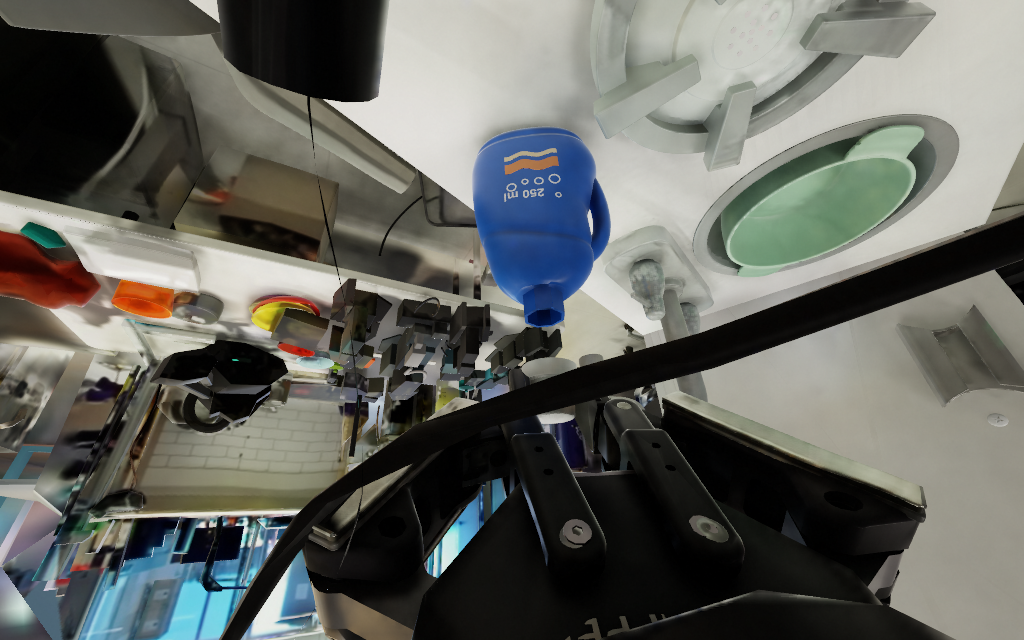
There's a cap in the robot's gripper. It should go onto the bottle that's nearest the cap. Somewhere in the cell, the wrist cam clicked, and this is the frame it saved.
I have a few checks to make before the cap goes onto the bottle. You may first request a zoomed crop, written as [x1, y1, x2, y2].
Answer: [480, 260, 640, 420]
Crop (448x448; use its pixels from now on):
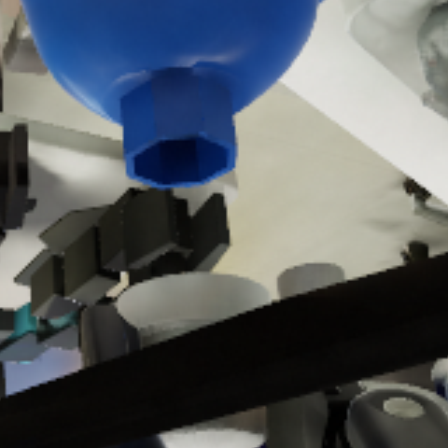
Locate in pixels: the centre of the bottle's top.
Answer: (181, 162)
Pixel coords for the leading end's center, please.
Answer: (193, 299)
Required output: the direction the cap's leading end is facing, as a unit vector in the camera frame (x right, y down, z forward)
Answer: [-0.04, -0.88, 0.47]
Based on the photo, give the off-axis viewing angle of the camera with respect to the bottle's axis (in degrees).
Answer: 62°
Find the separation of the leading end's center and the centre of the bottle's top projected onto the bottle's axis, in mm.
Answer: 22.3 mm
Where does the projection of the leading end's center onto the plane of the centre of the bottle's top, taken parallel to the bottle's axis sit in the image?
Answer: (180, 177)
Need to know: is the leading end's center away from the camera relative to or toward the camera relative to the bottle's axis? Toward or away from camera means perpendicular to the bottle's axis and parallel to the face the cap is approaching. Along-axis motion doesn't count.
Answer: Away
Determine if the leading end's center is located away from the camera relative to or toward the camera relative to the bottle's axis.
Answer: Away
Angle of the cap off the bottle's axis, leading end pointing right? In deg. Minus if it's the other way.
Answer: +1
